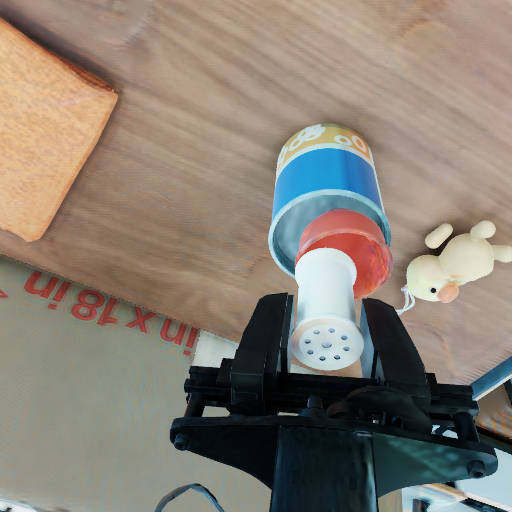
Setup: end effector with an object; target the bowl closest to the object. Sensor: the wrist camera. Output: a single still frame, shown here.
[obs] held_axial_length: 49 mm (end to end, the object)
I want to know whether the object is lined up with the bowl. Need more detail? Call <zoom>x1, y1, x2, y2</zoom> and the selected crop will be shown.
<zoom>230, 210, 430, 410</zoom>
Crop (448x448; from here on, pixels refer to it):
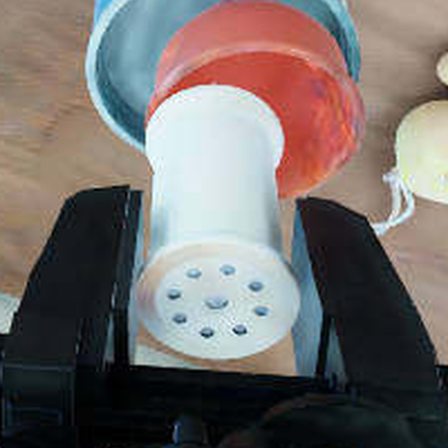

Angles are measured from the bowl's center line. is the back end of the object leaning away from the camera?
no

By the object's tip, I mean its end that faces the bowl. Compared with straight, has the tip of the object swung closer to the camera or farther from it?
farther
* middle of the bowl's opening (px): [253, 130]
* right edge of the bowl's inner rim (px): [355, 124]
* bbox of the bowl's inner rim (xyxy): [155, 53, 354, 198]
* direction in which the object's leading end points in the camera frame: [0.11, -0.55, 0.83]
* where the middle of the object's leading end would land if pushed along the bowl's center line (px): [213, 131]
